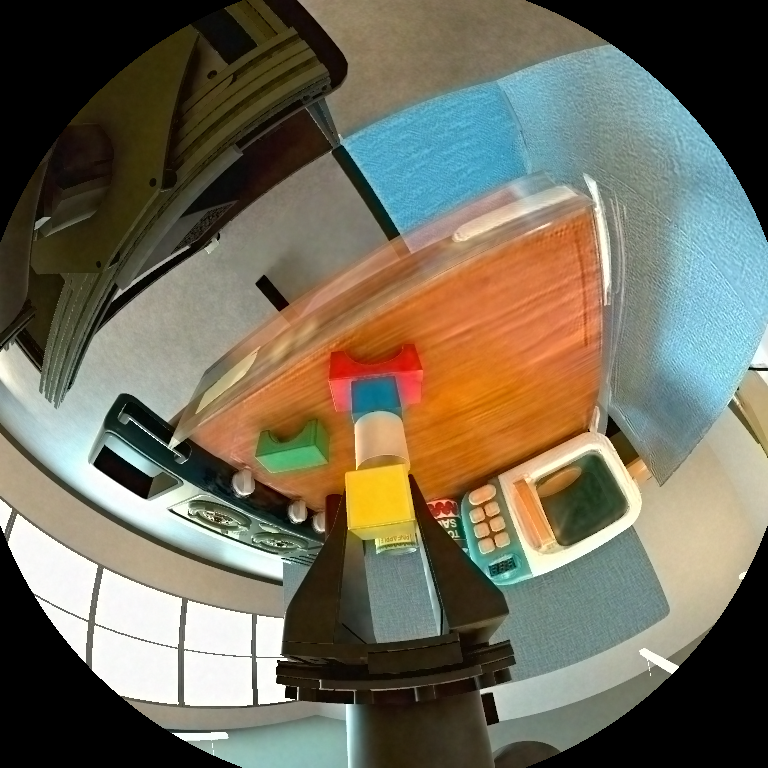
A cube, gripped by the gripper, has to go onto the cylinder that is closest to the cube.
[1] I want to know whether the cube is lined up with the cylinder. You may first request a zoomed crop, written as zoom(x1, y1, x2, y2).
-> zoom(330, 410, 470, 550)
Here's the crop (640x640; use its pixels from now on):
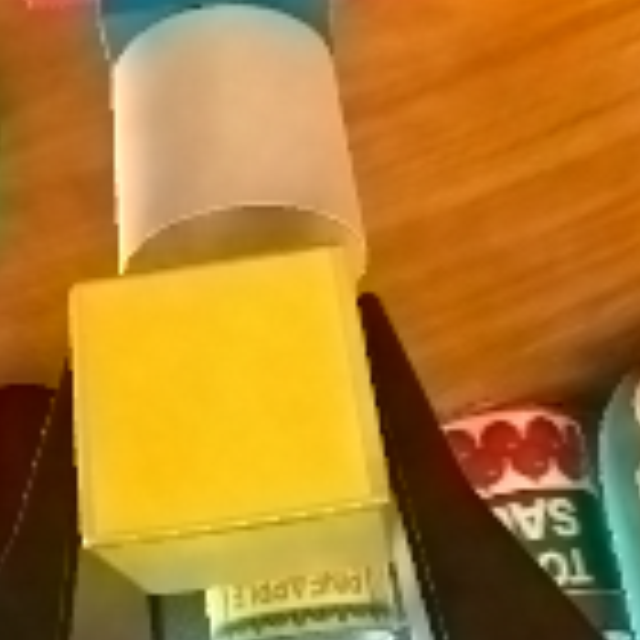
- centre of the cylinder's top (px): [244, 275]
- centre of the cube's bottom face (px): [227, 312]
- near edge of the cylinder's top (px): [238, 206]
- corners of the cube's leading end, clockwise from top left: [64, 278], [344, 233], [364, 337], [131, 374]
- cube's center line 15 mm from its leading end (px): [243, 439]
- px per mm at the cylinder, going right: 8.7
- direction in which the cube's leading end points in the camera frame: [-0.12, -0.74, 0.66]
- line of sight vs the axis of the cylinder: 59.2°
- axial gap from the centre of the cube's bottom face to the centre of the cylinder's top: 6 mm
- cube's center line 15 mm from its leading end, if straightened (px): [240, 433]
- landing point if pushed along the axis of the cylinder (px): [222, 265]
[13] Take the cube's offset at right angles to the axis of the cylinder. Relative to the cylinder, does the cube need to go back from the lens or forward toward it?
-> Back from the lens, 3 mm.
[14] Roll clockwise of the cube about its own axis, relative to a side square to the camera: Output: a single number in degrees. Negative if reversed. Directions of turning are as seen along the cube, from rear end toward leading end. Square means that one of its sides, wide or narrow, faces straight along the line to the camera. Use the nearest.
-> -6.5
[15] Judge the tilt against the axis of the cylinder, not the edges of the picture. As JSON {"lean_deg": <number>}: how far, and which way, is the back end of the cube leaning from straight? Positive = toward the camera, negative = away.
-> {"lean_deg": -6.8}
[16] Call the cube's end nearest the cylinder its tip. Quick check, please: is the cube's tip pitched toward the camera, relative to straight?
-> Yes
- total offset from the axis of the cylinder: 4 mm
